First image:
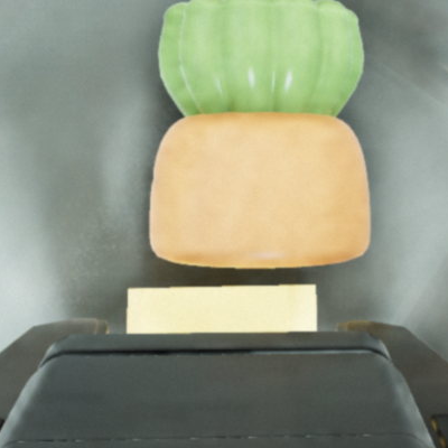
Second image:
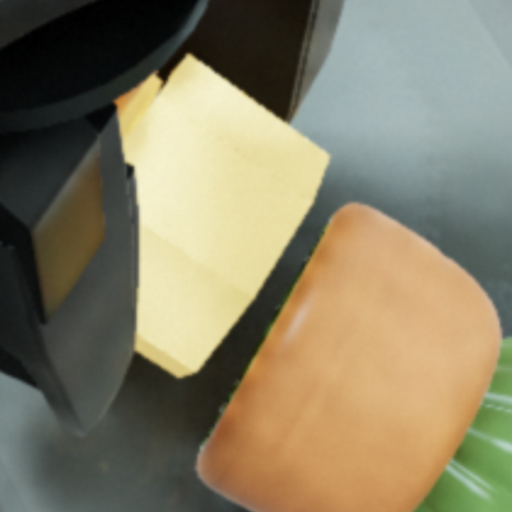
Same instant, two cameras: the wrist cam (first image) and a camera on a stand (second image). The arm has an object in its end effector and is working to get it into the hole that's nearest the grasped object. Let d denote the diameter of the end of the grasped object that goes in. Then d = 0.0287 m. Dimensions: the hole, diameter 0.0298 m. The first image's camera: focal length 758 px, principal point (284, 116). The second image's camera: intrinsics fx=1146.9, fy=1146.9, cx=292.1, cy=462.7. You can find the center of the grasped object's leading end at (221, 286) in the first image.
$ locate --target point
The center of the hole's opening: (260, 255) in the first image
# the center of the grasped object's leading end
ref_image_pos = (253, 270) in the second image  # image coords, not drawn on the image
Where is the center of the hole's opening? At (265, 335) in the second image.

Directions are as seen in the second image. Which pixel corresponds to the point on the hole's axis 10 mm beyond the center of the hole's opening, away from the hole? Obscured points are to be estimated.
(188, 291)
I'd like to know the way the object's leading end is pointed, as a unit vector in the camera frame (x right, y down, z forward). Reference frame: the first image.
[-0.03, -0.98, 0.22]
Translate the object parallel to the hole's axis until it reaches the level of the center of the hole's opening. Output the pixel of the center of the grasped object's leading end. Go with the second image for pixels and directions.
(289, 291)
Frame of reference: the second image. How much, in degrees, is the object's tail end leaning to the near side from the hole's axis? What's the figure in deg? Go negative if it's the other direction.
8
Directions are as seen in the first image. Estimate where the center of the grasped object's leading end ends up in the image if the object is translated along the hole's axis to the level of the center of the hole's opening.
(221, 256)
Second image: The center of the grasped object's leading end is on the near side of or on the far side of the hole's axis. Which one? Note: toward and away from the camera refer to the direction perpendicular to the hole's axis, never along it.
far side
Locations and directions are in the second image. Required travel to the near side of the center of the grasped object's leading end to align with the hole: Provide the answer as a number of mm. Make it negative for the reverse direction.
3.0
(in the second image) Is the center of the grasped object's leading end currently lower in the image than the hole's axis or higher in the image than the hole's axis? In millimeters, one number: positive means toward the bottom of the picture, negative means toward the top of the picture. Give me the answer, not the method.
-5.6
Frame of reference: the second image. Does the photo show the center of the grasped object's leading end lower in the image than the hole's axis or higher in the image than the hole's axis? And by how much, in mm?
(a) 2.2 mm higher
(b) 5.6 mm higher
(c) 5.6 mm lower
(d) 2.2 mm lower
b
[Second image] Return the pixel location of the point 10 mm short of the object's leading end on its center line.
(179, 221)
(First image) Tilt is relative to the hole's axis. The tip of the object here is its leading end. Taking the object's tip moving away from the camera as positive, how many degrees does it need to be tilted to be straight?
-8°
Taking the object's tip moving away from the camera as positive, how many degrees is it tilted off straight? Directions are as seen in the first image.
8°
